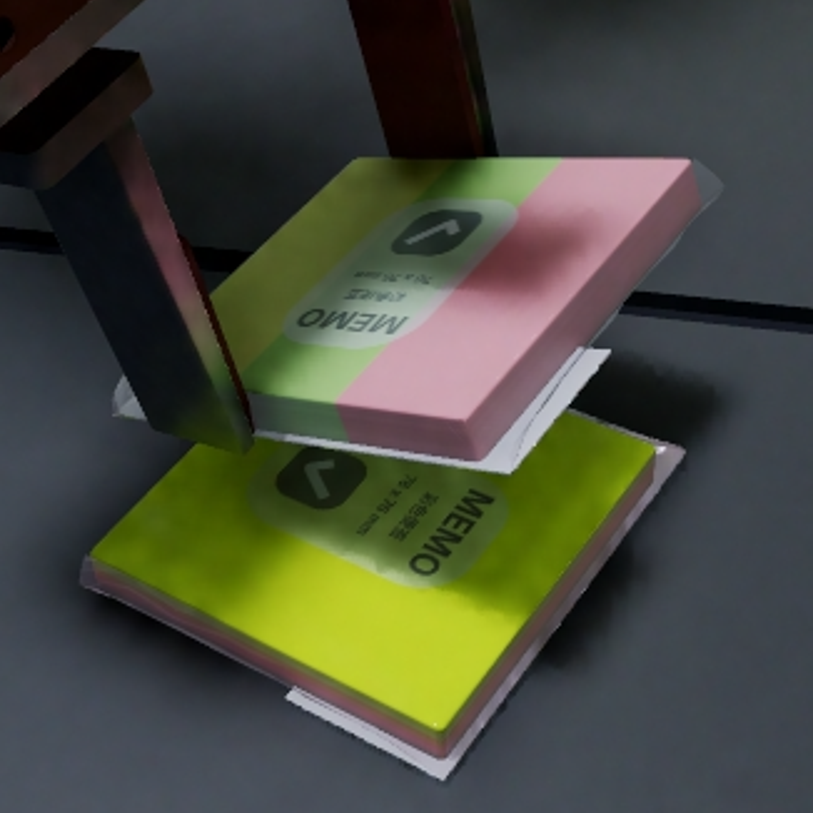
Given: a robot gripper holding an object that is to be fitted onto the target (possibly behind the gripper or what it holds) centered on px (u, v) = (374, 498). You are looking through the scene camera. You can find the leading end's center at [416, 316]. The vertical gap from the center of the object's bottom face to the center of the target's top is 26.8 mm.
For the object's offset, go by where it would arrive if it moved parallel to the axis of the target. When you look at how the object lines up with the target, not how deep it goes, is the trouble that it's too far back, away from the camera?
Yes
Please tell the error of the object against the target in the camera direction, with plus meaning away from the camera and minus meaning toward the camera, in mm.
+20 mm
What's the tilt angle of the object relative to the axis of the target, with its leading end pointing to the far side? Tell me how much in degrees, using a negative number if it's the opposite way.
-10
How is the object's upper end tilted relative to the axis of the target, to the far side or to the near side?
far side
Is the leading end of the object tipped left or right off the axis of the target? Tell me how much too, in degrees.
14° right
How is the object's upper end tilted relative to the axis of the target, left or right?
left
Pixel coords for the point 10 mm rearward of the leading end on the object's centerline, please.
[400, 271]
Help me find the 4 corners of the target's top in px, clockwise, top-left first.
[321, 312], [665, 441], [443, 736], [82, 555]
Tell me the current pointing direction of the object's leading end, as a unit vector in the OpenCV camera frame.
[0.36, 0.78, 0.51]
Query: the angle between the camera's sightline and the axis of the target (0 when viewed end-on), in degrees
44
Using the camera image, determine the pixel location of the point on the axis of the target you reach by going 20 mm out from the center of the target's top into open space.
[368, 421]
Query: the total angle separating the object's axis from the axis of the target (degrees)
18
